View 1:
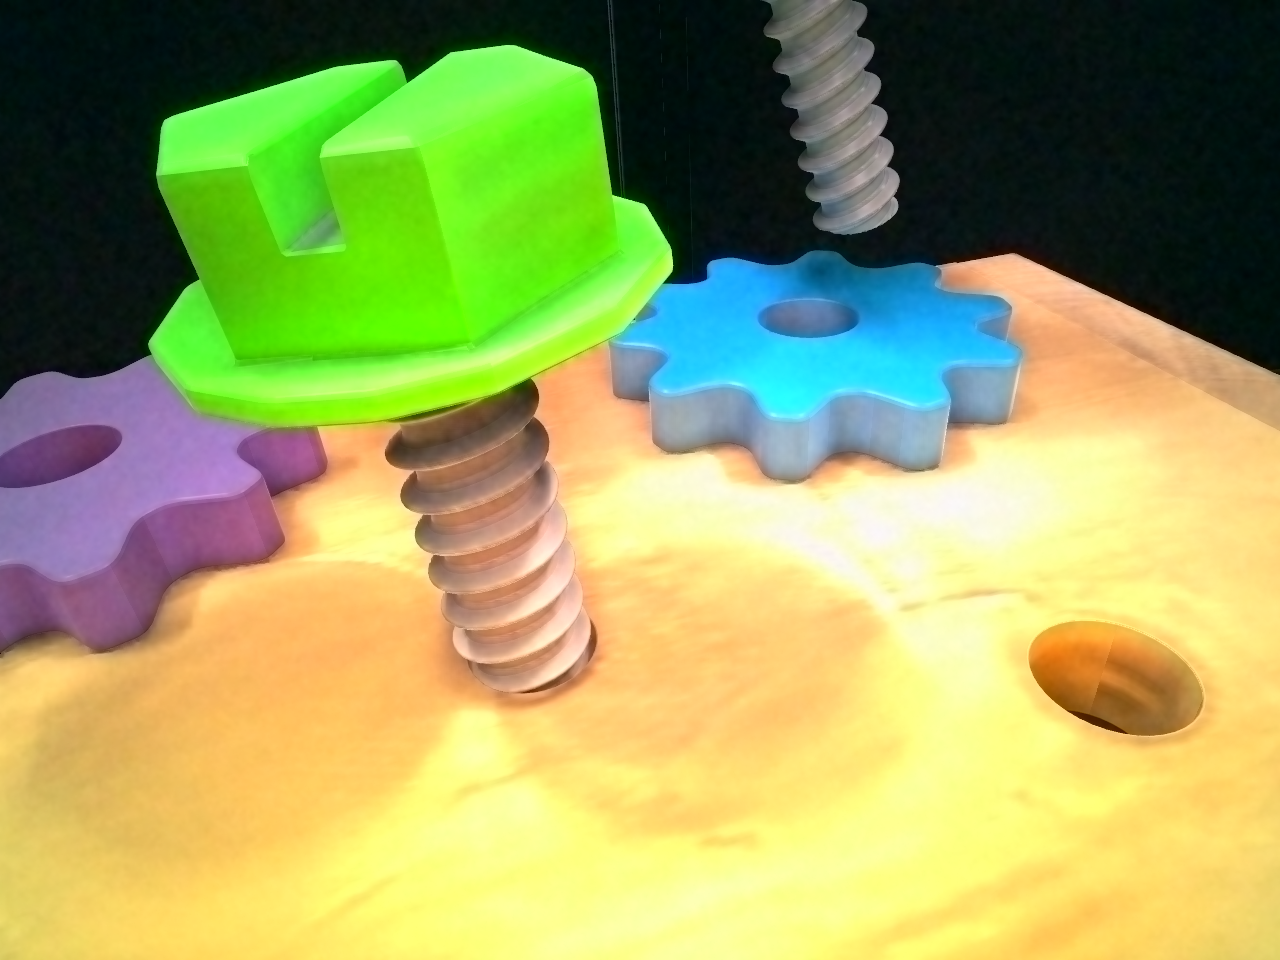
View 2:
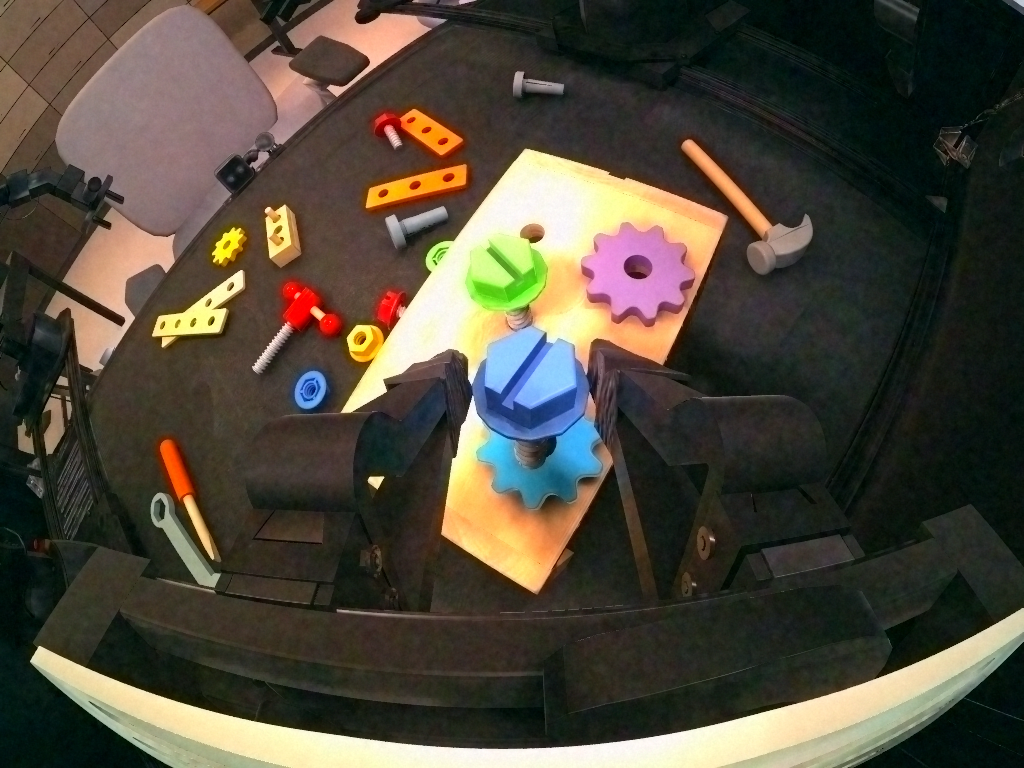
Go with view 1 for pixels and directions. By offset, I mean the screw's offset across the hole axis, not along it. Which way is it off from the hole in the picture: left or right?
Right
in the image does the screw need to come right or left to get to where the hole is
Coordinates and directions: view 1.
left
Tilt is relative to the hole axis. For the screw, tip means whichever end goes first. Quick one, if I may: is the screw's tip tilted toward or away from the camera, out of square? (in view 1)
Away
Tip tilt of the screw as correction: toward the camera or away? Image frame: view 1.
As correction, the tip should be tilted 9° toward the camera.
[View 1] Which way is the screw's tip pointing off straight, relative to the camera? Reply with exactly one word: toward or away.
away
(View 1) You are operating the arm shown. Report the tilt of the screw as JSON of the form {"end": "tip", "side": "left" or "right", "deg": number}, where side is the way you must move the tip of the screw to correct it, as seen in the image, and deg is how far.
{"end": "tip", "side": "left", "deg": 16}
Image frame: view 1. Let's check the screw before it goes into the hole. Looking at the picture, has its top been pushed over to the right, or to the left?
Left
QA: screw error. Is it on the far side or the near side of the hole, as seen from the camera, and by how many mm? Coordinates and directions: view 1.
Far side, 6 mm
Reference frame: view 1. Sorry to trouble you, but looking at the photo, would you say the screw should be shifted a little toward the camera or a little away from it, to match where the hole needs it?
toward
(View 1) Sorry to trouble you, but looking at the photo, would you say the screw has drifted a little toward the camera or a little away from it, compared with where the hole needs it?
away
